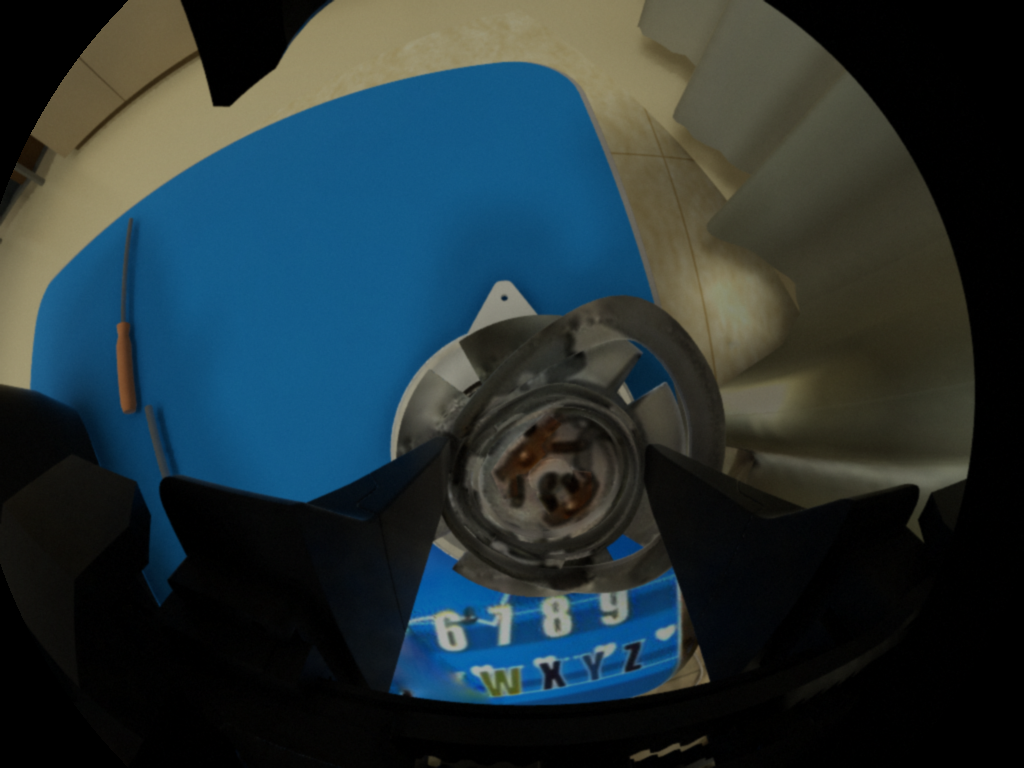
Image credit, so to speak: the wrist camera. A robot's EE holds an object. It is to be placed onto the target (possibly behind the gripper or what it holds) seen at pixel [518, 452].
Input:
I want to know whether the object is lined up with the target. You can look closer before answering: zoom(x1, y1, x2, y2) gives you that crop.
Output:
zoom(230, 170, 740, 680)
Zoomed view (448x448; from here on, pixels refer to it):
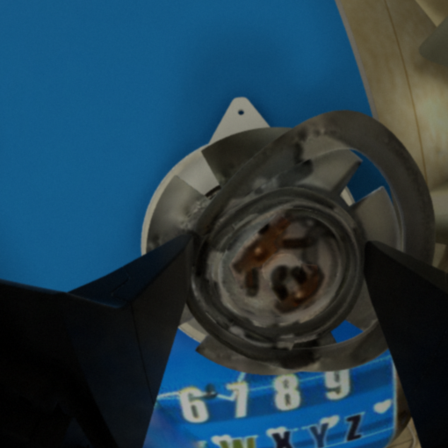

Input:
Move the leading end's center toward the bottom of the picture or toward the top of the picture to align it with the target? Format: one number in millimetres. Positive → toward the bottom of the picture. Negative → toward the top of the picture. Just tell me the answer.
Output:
-3.0

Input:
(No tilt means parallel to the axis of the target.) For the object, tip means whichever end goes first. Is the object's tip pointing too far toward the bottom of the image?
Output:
No

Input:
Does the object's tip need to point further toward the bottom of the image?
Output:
Yes

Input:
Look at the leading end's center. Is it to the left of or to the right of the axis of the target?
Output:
right

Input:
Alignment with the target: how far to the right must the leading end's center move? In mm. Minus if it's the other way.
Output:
-8.7

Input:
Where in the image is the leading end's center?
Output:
(277, 261)

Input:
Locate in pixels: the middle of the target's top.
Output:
(253, 247)

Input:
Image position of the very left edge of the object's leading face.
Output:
(147, 259)

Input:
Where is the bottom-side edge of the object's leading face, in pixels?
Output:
(274, 372)

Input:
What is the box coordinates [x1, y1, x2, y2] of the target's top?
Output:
[141, 134, 363, 355]

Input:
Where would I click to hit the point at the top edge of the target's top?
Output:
(252, 133)

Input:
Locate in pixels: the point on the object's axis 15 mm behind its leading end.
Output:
(281, 271)

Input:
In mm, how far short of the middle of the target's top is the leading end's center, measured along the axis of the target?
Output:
Unclear from nearly end-on: roughly 23 to 39 mm. A look from the side would help.

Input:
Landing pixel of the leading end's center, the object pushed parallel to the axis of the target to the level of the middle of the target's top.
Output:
(271, 254)

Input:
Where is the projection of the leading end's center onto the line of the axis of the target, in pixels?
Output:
(254, 253)
